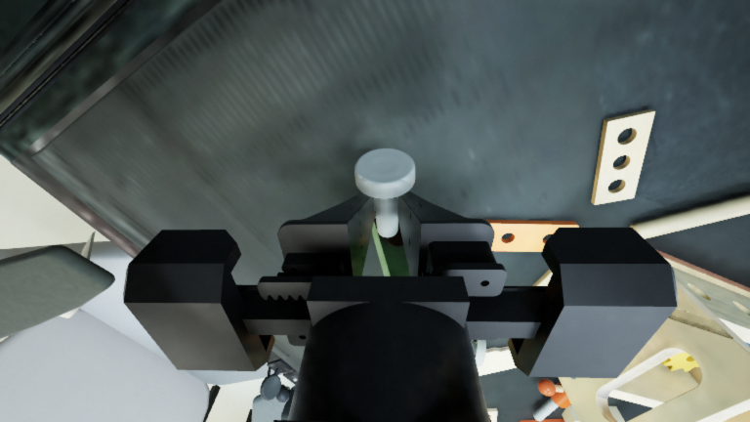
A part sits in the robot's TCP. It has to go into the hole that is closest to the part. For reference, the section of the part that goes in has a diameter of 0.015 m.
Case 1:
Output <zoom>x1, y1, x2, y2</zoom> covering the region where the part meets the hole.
<zoom>330, 170, 450, 290</zoom>
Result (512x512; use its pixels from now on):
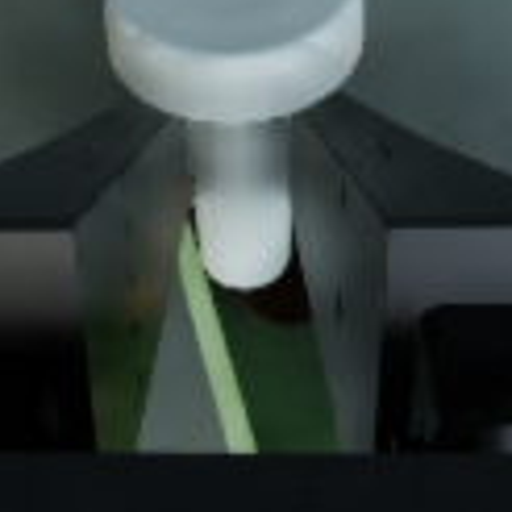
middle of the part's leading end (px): (245, 255)
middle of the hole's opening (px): (288, 281)
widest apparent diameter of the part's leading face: 88 px
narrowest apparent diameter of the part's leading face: 68 px
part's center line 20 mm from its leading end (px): (241, 166)
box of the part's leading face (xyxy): [201, 222, 289, 289]
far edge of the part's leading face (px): (245, 222)
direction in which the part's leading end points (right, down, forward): [0.06, 0.69, 0.72]
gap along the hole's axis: 5.2 mm
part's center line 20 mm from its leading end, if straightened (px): (242, 171)
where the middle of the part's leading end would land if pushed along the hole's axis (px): (245, 274)
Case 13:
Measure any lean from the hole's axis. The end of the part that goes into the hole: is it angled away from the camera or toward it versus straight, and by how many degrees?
Toward the camera, 3°
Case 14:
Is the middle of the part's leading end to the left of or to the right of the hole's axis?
left
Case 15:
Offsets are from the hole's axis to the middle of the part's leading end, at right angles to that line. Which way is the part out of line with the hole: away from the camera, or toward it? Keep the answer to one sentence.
It is out of line away from the camera.
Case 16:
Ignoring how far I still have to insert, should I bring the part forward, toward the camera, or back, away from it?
I should bring it forward.
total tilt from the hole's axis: 3°
